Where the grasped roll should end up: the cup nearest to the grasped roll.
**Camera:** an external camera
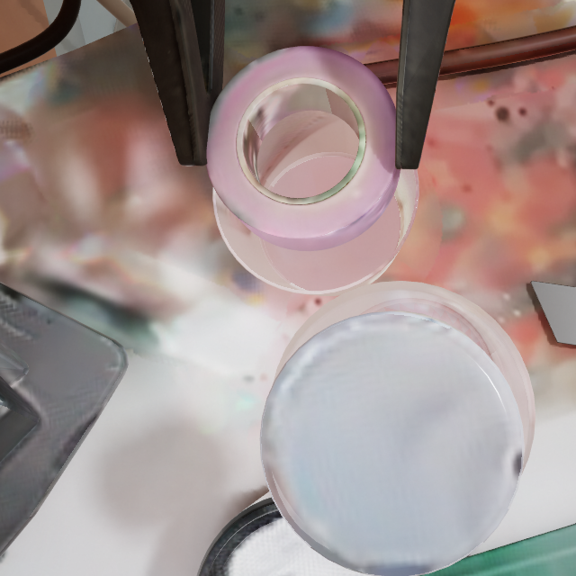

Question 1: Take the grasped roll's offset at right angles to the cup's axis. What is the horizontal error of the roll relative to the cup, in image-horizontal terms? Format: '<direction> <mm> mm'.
right 1 mm
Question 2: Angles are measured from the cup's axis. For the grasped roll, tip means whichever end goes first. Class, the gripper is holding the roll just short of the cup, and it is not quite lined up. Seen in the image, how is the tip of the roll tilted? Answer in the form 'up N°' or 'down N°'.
down 2°
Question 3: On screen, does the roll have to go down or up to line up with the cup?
Down
